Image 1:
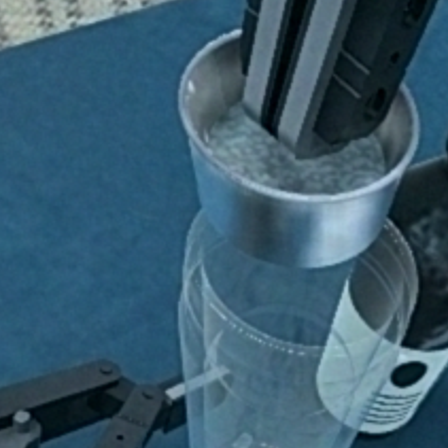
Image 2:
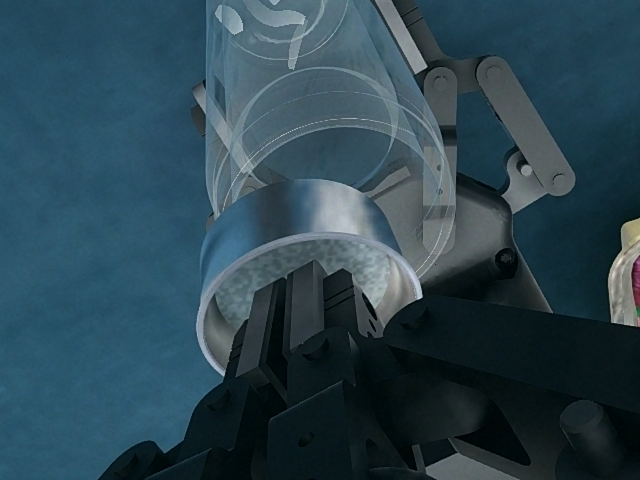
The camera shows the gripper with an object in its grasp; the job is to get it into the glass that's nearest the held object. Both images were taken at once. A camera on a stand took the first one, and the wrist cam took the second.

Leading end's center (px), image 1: (295, 189)
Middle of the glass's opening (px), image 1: (307, 258)
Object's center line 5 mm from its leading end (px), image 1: (296, 173)
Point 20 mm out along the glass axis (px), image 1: (321, 194)
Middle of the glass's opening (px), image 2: (339, 223)
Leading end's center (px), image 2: (297, 258)
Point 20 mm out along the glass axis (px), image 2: (350, 270)
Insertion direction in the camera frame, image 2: [-0.12, -0.58, 0.81]
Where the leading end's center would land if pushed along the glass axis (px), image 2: (293, 231)
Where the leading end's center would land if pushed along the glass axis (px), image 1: (289, 225)

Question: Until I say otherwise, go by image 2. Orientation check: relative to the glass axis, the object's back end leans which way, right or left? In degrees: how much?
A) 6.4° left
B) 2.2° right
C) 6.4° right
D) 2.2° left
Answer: B

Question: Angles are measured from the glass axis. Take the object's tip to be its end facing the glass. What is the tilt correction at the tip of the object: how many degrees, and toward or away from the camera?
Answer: 5.1° away from the camera

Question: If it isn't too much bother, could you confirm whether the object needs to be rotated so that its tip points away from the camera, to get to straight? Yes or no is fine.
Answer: Yes

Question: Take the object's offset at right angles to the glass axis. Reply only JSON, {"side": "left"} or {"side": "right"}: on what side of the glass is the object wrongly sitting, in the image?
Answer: {"side": "left"}

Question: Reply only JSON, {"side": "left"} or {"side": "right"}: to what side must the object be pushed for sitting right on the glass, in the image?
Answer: {"side": "right"}
